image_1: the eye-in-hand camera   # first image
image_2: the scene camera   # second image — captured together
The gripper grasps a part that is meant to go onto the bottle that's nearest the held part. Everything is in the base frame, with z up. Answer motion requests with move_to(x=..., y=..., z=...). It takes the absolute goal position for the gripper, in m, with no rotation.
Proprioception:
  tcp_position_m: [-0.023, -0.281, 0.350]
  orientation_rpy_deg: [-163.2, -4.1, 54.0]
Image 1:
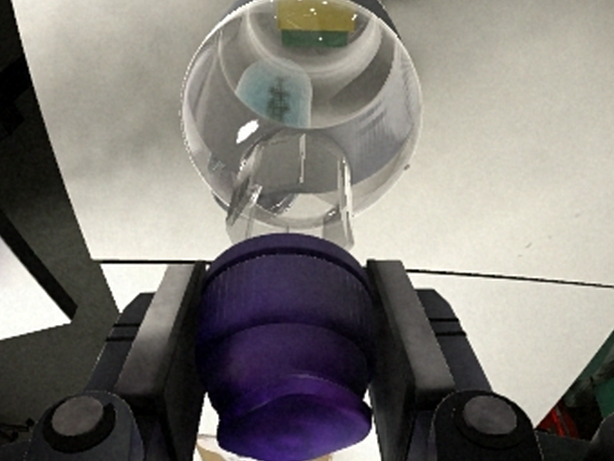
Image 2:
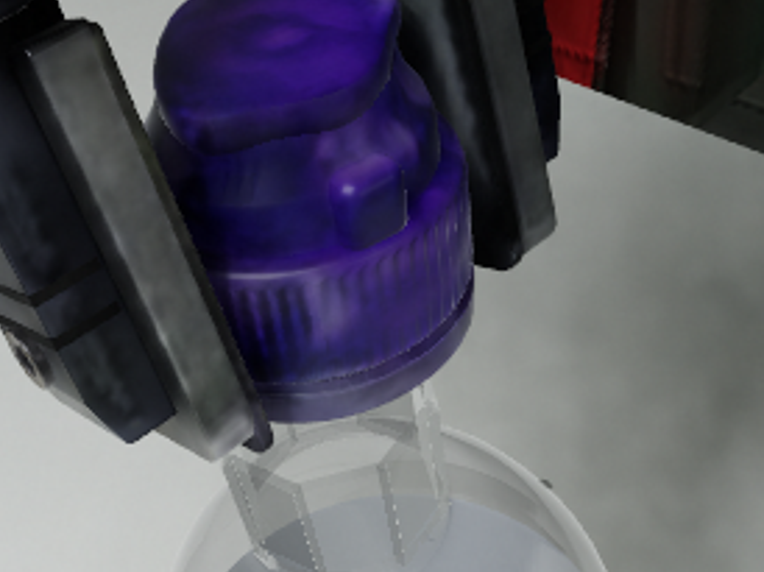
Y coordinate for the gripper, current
-0.281

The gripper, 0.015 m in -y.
move_to(x=-0.023, y=-0.296, z=0.350)
